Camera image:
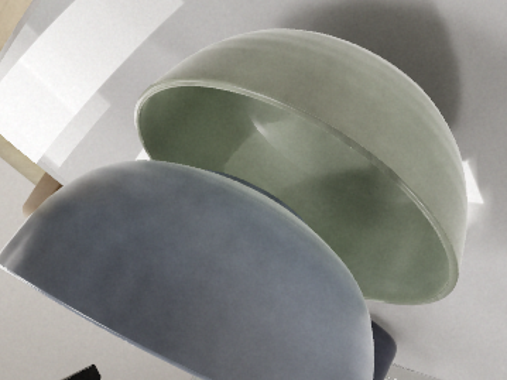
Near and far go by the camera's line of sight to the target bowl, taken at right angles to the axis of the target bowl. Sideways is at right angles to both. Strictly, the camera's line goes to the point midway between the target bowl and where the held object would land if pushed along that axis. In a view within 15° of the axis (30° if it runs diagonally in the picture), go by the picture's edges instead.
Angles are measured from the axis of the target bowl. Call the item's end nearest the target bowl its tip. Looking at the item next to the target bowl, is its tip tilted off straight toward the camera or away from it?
Its tip is tilted off away from the camera.

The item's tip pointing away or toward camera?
away

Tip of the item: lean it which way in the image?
Right

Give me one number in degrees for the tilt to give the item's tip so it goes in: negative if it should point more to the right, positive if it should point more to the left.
-2.8°

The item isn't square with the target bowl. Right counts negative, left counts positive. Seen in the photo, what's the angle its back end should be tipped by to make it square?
2.8°

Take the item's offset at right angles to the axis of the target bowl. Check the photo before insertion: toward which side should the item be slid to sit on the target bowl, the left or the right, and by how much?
The right, 12 mm
